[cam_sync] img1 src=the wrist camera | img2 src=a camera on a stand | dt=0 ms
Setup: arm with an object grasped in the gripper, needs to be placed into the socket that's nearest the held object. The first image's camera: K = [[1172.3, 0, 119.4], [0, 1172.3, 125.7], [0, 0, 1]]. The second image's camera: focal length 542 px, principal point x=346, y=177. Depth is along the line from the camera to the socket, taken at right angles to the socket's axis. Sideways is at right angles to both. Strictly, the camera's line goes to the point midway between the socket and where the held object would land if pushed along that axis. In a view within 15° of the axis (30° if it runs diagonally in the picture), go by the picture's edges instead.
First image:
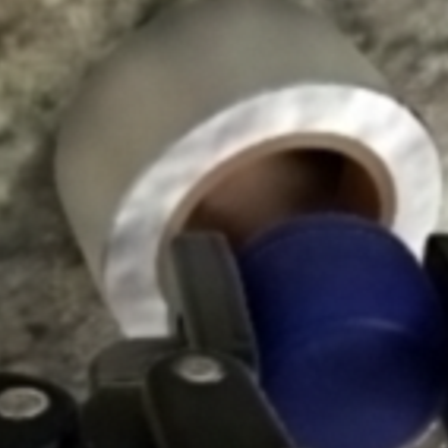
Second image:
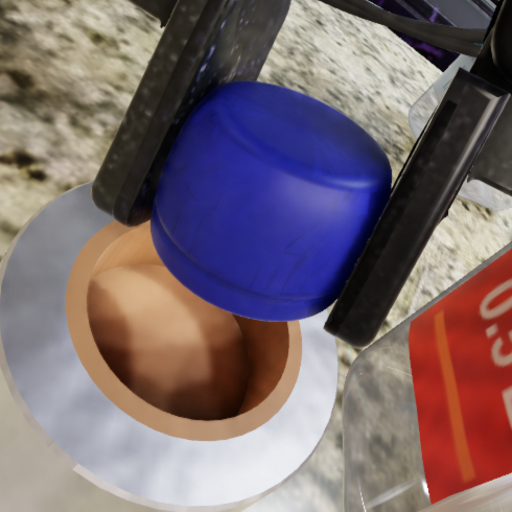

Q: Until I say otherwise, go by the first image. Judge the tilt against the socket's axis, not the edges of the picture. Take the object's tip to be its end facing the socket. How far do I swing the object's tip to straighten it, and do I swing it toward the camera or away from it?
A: 11.1°, toward the camera

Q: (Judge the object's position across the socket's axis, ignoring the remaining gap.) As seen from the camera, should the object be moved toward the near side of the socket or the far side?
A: far

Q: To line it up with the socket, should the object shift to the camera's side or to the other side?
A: the other side

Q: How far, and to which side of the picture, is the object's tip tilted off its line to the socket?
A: 10.9° to the right

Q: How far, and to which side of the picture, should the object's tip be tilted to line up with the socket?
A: 10.9° to the left
